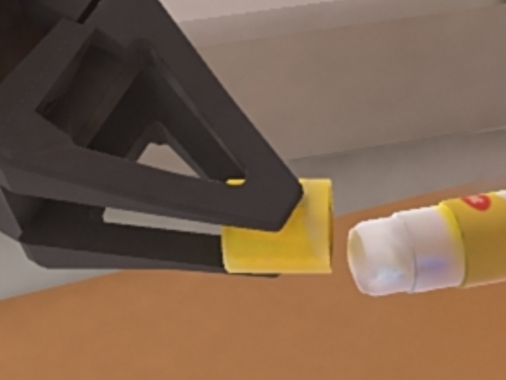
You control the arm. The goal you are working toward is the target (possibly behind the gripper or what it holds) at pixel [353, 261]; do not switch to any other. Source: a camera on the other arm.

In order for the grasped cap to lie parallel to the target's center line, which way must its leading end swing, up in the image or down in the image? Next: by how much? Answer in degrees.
up, 9.9 degrees
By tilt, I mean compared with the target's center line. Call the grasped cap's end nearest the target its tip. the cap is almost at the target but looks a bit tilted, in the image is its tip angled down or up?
its tip is angled down.
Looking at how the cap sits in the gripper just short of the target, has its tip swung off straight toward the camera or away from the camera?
Its tip has swung 17.8° toward the camera.
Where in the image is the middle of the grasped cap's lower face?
(330, 226)
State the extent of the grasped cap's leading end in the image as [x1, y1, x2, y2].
[328, 179, 332, 273]
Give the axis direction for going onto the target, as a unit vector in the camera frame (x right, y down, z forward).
[0.97, -0.13, 0.22]
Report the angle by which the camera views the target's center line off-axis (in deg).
74.4 degrees
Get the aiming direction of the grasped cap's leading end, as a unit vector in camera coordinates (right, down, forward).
[0.99, -0.02, -0.11]
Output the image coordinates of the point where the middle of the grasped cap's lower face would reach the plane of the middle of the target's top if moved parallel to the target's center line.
(348, 223)
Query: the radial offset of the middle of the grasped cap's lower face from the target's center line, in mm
10.8 mm
